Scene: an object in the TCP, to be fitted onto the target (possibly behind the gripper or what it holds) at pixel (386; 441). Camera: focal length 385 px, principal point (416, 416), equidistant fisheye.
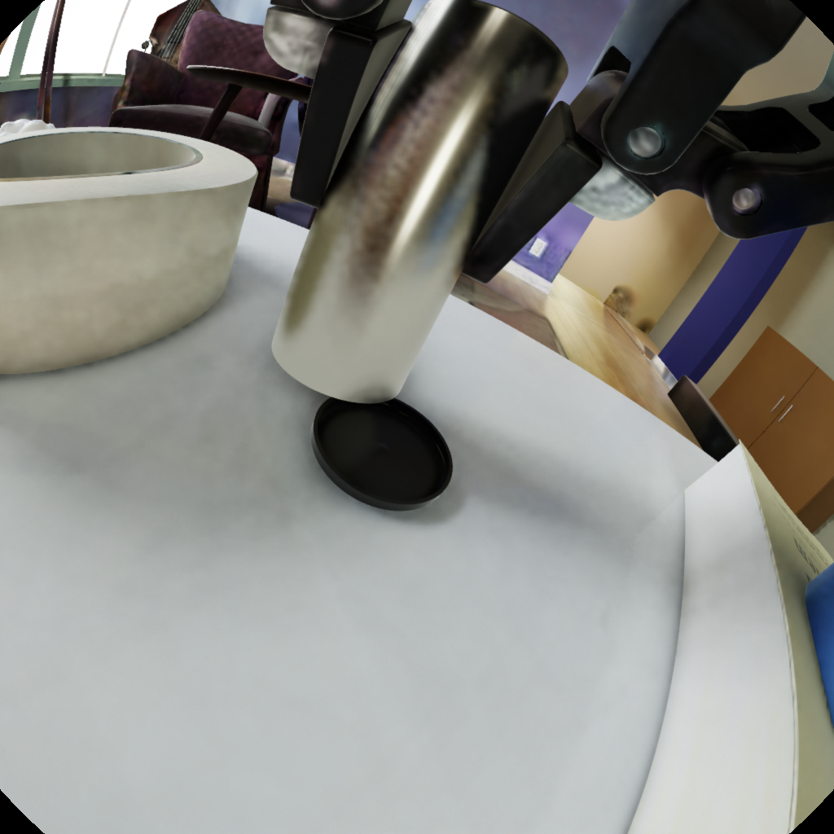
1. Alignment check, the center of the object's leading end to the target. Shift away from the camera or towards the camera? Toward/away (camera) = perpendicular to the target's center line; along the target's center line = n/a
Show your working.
Leading end at (338, 360), target at (386, 441)
Gap along the axis ≈ 6.4 mm
Pushed straight on, it lands at (330, 381)
Its miss has a component of 30.4 px away from the camera
Scale that way ≈ 2.75 px/mm
Offset = 30.4 / 2.75 = 11.1 mm
Answer: Towards
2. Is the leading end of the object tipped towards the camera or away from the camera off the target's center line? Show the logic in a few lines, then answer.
If it were straight, the object would be seen about 57° from end-on
It's seen about 63° from end-on
Its tail end leans 63 - 57 = 6° away from the camera, so its leading end points towards the camera
Answer: Towards
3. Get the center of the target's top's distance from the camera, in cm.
8.4 cm
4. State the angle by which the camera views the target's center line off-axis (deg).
49
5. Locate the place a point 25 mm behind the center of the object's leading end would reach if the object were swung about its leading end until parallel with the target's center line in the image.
(379, 262)
